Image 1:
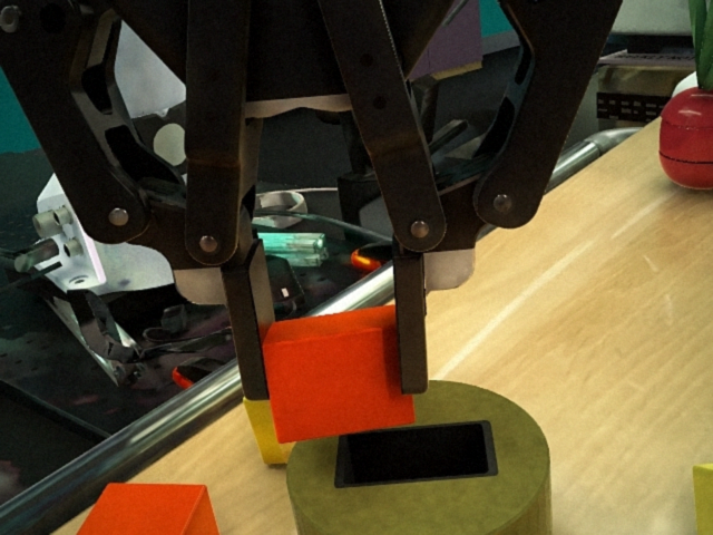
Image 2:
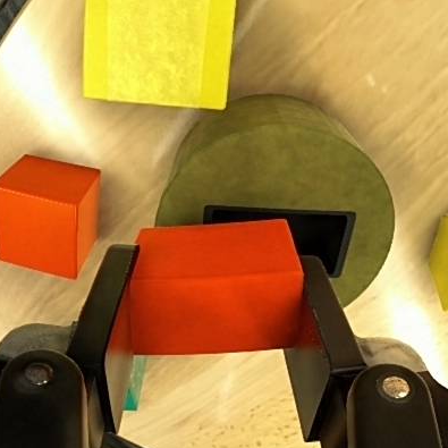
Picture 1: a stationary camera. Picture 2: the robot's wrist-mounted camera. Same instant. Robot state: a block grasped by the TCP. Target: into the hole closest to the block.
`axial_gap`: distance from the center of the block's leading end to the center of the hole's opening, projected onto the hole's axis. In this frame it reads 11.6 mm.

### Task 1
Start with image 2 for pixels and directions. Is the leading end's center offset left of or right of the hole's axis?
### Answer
Left

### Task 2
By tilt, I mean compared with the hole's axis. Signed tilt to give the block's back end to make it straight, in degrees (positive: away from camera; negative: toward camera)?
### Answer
+3°

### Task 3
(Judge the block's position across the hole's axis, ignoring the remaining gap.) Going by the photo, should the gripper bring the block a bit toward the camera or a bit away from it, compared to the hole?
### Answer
A bit away from the camera, 6.1 mm.

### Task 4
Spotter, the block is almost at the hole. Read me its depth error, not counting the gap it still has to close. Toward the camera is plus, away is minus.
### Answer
+6.1 mm

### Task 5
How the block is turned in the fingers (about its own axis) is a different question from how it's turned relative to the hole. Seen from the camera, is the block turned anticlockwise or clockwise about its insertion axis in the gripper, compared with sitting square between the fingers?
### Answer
Anticlockwise

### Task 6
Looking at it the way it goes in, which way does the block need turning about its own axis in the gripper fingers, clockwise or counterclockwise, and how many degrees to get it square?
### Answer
9° clockwise

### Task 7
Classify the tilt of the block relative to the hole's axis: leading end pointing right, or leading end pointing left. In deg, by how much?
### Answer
Left, 1°

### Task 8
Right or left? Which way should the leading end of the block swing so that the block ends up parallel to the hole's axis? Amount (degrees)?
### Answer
Right, 1°

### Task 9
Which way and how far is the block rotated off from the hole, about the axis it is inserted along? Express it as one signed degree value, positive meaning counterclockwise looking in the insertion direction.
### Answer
+8°

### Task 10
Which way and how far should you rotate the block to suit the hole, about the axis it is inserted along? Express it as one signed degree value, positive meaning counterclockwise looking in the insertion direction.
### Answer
-8°

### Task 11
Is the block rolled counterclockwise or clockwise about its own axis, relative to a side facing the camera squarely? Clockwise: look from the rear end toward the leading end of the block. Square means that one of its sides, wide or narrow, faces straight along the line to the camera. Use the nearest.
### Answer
Counterclockwise
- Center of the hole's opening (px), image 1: (415, 452)
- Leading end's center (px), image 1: (345, 415)
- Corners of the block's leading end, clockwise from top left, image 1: (278, 408), (406, 388), (417, 424), (277, 446)
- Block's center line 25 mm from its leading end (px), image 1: (333, 334)
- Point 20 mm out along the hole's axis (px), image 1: (407, 391)
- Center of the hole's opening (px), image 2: (277, 244)
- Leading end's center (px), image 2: (215, 254)
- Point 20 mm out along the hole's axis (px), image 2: (285, 287)
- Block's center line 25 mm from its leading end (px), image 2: (213, 315)
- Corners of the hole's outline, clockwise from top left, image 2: (212, 209), (348, 215), (334, 274), (208, 270)
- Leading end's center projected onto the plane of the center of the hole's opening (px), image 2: (216, 231)
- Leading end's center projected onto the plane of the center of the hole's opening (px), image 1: (351, 449)

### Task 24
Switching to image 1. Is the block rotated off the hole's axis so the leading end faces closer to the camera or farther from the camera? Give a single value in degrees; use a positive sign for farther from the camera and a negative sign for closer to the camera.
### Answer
-3

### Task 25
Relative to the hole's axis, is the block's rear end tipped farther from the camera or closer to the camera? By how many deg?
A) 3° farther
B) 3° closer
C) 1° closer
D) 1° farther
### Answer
A
